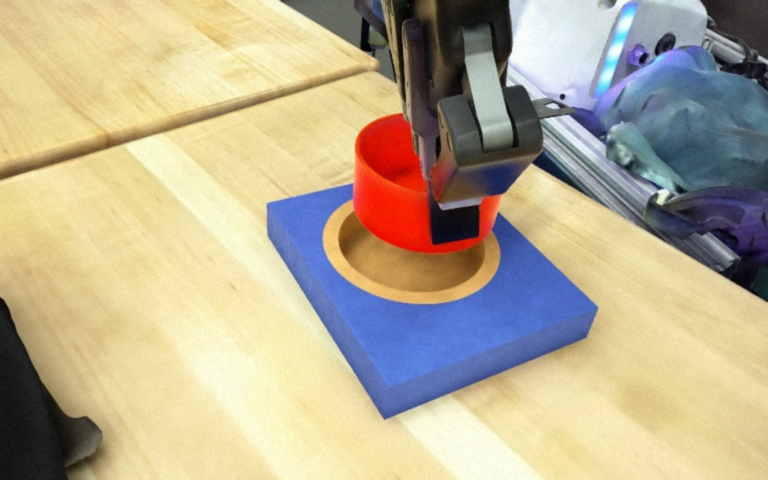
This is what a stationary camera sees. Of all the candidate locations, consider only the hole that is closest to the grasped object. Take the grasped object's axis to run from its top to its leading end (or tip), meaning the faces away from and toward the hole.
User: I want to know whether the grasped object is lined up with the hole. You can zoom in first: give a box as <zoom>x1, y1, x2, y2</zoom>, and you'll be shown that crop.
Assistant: <zoom>260, 80, 520, 340</zoom>
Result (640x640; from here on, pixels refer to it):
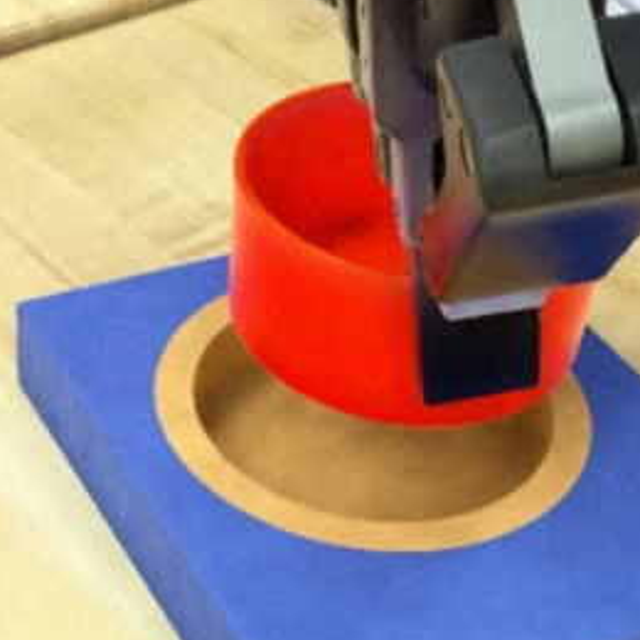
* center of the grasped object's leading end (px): [402, 321]
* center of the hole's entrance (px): [373, 396]
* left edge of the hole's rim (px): [195, 368]
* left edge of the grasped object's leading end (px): [233, 294]
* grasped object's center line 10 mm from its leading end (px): [409, 280]
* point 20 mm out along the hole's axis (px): [386, 316]
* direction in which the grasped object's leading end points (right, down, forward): [-0.10, 0.77, 0.63]
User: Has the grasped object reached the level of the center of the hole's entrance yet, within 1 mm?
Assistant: no
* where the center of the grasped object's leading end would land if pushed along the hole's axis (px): [395, 361]
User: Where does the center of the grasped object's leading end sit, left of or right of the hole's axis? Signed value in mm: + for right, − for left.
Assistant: 3
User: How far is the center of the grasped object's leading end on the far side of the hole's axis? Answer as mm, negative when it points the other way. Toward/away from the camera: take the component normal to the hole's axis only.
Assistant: 13
